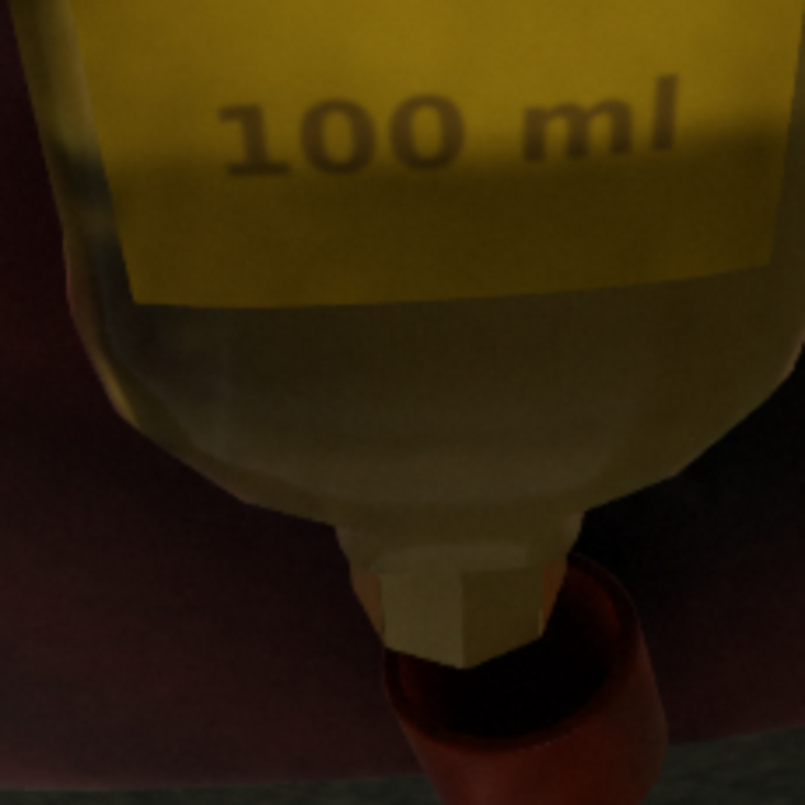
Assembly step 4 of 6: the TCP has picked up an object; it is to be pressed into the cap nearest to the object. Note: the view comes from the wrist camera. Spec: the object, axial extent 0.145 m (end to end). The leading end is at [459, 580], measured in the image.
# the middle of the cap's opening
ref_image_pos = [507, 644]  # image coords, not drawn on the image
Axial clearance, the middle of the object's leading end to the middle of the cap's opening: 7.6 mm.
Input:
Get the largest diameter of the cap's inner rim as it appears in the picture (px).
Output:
224 px
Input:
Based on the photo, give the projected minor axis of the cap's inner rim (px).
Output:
176 px
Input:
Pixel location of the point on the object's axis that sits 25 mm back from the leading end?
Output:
[451, 385]
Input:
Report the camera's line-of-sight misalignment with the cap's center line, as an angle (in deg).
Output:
33°
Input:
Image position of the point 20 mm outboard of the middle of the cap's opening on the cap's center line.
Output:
[452, 499]
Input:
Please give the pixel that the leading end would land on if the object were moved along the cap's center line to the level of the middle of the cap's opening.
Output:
[479, 630]
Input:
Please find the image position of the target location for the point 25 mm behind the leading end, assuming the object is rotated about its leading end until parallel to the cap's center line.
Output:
[378, 375]
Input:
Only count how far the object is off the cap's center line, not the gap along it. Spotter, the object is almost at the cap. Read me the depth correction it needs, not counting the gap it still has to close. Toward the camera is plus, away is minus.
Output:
+2.1 mm
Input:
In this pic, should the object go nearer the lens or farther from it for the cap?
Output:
Nearer
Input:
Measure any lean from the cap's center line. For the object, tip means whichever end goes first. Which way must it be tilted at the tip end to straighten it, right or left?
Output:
right
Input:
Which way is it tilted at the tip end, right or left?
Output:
left
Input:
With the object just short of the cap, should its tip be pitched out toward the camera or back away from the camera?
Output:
Out toward the camera
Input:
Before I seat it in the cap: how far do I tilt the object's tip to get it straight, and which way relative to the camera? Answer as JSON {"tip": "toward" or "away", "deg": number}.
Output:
{"tip": "toward", "deg": 6}
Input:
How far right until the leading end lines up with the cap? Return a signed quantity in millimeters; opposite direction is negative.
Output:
1.6
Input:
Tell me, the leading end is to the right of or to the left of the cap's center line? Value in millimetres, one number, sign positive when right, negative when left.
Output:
-1.6
